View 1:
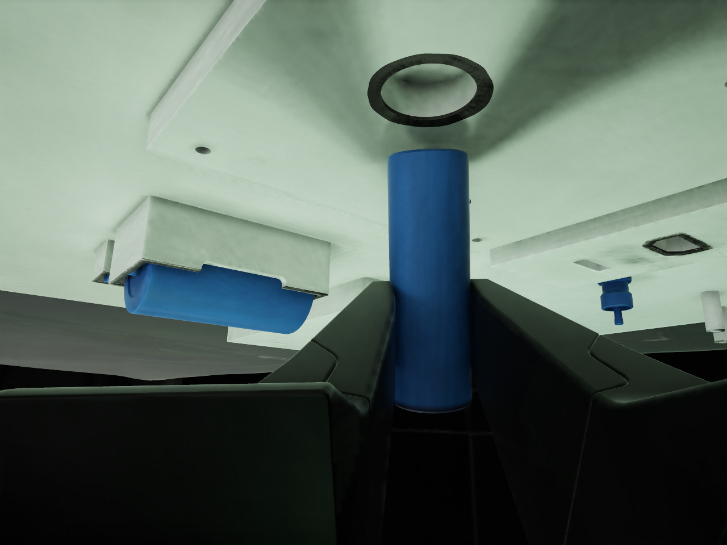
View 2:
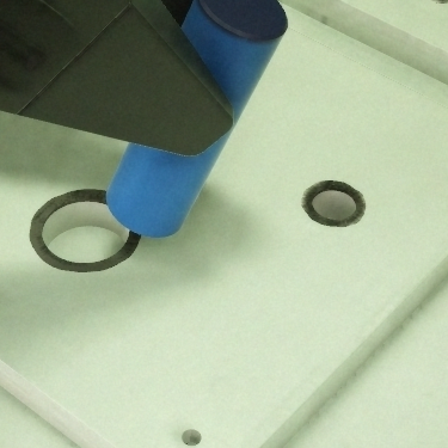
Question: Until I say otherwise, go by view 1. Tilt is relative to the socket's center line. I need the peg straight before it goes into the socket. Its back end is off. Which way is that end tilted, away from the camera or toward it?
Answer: Away from the camera.

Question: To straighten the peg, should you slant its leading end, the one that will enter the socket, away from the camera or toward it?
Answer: away

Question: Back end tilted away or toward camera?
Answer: away

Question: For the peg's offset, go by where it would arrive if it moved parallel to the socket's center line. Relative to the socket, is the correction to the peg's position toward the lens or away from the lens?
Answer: Toward the lens

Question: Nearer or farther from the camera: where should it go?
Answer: nearer

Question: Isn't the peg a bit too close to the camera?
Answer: No
